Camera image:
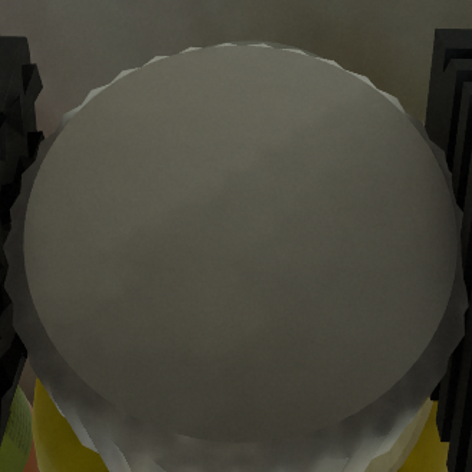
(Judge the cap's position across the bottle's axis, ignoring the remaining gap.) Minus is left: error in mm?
-2 mm

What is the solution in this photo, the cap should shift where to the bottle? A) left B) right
B

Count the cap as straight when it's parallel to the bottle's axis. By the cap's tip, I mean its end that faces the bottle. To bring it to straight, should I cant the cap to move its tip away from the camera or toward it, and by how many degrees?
Tip toward the camera, 3°

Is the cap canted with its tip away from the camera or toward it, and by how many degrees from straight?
Tip away from the camera, 3°

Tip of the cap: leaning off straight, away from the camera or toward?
Away

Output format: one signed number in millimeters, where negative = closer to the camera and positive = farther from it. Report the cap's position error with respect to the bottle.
-15

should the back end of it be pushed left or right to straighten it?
left
